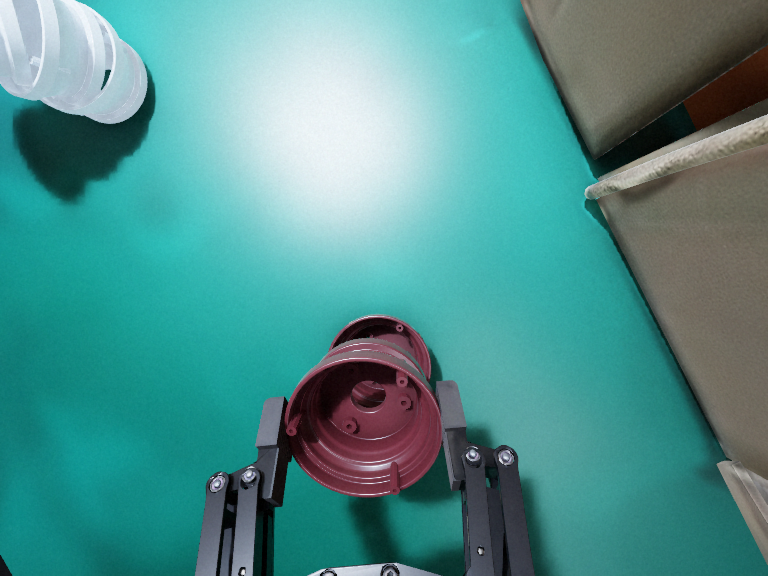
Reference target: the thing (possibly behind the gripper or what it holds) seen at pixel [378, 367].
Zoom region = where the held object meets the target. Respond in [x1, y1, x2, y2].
[220, 240, 480, 500]
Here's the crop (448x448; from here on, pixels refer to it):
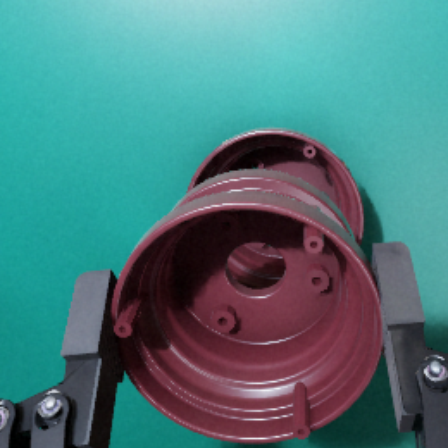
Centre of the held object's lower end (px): (257, 262)
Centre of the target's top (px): (272, 220)
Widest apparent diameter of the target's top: 183 px
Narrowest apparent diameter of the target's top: 177 px
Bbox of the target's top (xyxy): [182, 129, 364, 309]
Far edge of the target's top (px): (246, 304)
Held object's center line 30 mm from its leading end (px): (245, 338)
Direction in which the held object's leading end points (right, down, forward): [0.04, -0.23, 0.97]
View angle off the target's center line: 18°
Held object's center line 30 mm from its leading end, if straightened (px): (240, 316)
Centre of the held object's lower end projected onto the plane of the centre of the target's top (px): (270, 219)
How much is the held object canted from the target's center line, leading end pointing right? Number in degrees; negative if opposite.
-4
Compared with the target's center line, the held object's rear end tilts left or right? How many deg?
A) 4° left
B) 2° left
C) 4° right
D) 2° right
C
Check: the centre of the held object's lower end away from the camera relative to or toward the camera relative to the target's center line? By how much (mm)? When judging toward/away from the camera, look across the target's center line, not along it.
0.0 mm
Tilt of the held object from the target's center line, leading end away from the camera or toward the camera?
Toward
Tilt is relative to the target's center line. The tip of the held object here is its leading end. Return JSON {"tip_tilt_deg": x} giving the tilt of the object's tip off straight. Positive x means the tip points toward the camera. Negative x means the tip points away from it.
{"tip_tilt_deg": 8}
